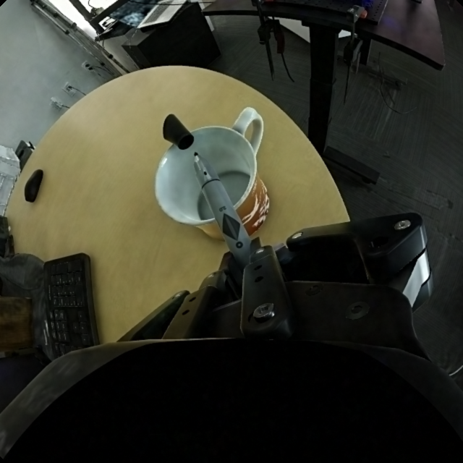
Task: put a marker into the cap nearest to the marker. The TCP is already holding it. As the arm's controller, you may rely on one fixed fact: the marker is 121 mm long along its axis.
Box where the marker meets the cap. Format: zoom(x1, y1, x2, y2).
zoom(140, 110, 240, 210)
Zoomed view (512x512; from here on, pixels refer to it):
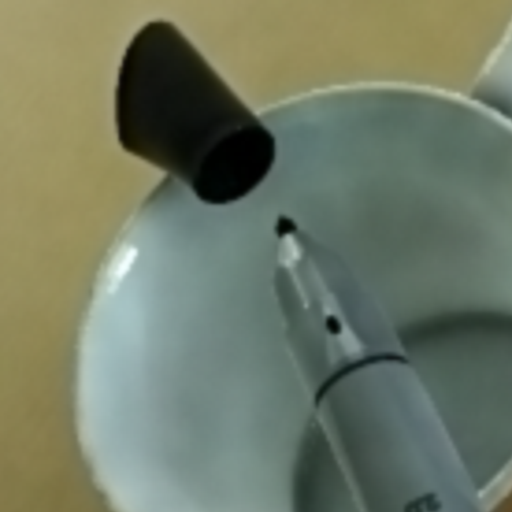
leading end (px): (278, 214)
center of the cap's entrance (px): (235, 165)
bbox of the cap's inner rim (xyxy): [198, 130, 270, 199]
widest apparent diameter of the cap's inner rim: 83 px
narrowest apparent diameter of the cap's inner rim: 54 px
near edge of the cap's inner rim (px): (215, 144)
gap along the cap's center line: 16.3 mm
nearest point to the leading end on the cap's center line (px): (283, 220)
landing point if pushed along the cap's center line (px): (229, 159)
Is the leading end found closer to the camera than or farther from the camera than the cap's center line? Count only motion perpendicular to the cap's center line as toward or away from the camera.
closer
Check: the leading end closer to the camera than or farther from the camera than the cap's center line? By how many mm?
2.1 mm closer
